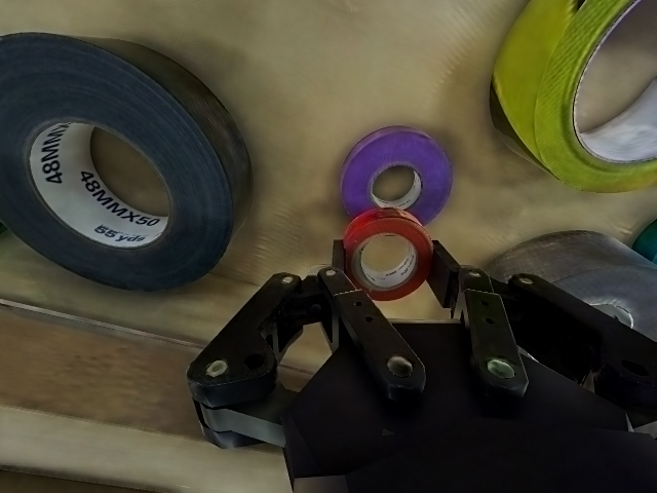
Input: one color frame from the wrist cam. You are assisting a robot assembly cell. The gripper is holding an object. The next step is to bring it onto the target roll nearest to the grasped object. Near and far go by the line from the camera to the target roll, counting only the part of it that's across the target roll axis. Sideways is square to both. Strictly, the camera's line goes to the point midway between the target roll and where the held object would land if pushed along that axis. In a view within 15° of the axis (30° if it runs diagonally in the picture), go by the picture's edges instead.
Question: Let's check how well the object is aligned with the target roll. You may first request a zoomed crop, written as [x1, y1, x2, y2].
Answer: [210, 90, 500, 380]
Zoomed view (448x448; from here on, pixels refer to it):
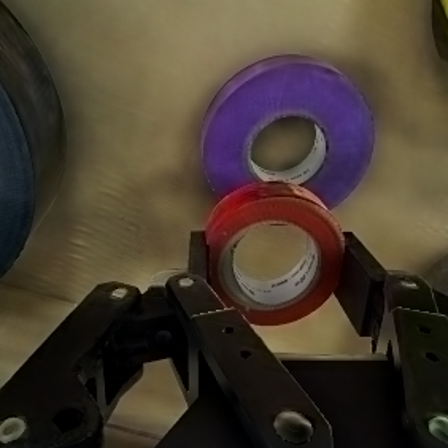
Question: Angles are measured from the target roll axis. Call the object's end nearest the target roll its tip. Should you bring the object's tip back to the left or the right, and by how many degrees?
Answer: The right, 3°
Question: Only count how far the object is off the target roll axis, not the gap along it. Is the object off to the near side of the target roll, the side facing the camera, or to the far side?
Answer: far
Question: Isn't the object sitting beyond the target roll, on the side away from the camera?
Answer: Yes
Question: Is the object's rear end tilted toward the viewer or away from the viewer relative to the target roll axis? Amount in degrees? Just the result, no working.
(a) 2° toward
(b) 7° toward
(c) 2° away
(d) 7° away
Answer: b
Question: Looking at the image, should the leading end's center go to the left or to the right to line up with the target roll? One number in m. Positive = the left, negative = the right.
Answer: -0.019
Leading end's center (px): (267, 245)
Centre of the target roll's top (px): (288, 153)
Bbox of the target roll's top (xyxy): [203, 64, 374, 226]
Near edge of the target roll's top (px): (264, 70)
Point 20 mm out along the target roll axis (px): (297, 173)
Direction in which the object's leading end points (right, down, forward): [0.02, -0.43, 0.90]
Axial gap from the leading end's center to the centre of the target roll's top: 0.039 m
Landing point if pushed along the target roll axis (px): (256, 198)
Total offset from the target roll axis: 0.025 m
